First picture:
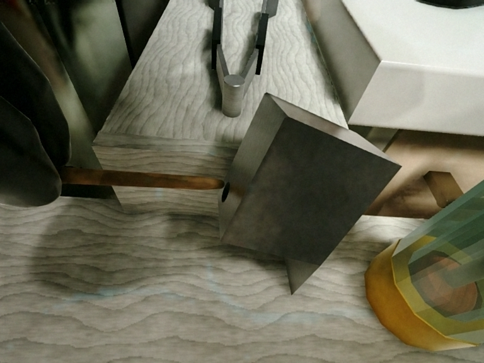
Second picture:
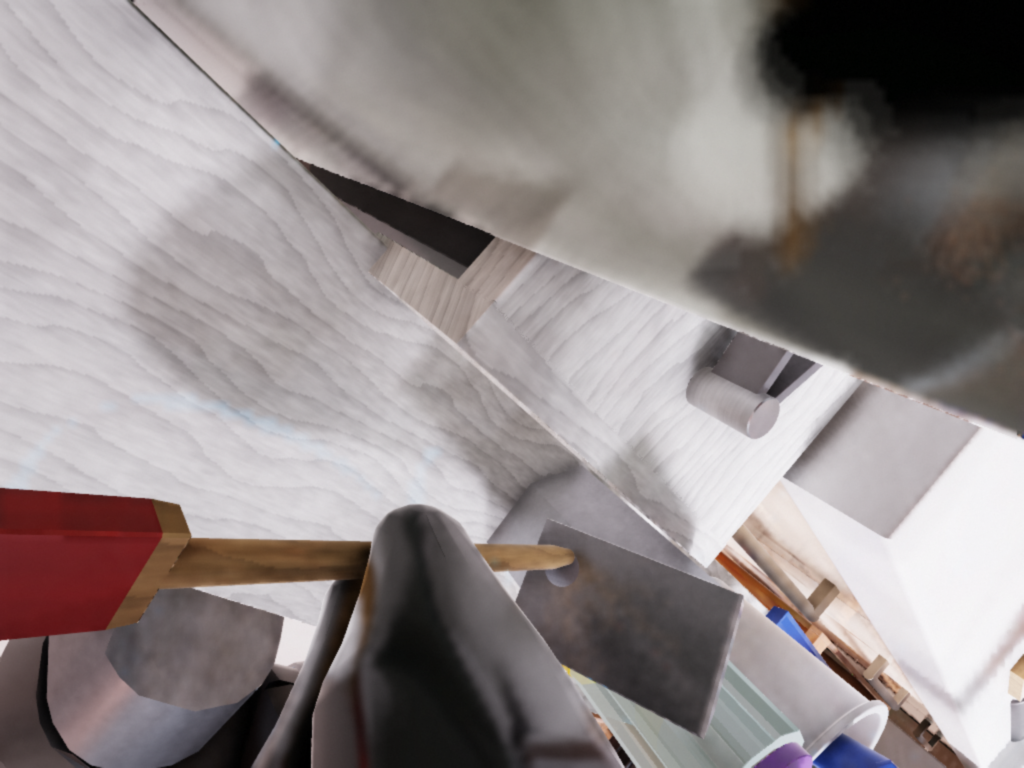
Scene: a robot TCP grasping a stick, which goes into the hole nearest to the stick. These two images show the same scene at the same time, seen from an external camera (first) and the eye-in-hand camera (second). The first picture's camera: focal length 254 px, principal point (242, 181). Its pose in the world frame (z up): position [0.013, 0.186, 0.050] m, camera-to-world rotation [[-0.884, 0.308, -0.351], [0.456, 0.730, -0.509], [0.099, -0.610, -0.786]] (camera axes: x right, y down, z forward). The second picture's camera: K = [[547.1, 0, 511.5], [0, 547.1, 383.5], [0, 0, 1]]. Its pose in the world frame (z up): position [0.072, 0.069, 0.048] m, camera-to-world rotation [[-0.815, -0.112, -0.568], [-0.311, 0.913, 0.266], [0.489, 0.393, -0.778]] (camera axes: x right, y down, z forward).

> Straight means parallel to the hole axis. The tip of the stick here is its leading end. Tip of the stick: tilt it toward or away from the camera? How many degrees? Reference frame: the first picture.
Toward, 5°

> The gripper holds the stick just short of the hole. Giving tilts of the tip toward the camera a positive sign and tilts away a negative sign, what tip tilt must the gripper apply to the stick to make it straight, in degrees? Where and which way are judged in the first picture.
+5°
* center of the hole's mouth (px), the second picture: (561, 567)
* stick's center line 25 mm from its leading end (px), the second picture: (509, 557)
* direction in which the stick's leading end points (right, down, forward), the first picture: [0.92, 0.06, 0.39]
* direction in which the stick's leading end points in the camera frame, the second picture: [0.55, 0.24, 0.80]
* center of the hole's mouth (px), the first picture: (225, 191)
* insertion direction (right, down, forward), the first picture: [0.91, 0.29, 0.30]
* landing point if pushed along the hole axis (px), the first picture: (226, 185)
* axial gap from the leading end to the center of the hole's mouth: 0.8 mm
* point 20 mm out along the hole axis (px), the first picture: (172, 175)

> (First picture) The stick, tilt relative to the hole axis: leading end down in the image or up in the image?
up

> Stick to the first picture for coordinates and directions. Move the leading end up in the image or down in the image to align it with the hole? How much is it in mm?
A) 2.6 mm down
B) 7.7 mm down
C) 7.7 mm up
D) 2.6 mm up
A
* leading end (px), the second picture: (570, 556)
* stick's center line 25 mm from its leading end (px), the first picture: (155, 180)
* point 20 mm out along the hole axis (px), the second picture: (533, 556)
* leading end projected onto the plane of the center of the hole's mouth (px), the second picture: (571, 557)
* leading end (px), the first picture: (224, 184)

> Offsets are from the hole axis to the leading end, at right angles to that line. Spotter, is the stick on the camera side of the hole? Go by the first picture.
No
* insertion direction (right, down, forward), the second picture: [0.36, 0.40, 0.85]

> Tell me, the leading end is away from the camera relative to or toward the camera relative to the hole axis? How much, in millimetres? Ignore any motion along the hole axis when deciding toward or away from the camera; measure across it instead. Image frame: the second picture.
1.2 mm toward

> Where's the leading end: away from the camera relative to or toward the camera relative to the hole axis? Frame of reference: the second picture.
toward
